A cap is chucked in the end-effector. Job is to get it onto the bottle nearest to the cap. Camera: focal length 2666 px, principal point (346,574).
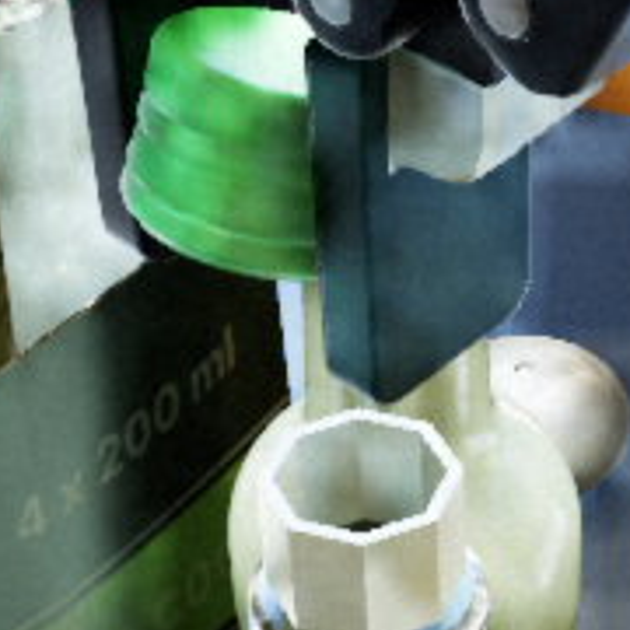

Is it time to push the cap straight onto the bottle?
Not yet. Swing the cap's upper end 16 degrees to the left and 14 degrees toward the viewer, pivoting on its bottom. Shift the cap 8.1 mm to the right and 1.3 mm away from the viewer. Then slide it straight on.
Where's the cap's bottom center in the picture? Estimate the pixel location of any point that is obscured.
(256,230)
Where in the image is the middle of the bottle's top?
(359,474)
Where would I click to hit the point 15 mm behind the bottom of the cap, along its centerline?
(290,75)
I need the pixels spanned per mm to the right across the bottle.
10.0
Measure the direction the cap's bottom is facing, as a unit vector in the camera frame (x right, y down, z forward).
[-0.22, 0.86, 0.46]
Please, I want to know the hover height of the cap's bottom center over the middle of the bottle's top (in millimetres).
31.7 mm
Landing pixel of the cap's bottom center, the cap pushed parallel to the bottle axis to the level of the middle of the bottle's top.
(279,489)
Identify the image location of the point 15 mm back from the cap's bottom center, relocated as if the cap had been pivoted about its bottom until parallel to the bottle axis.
(244,90)
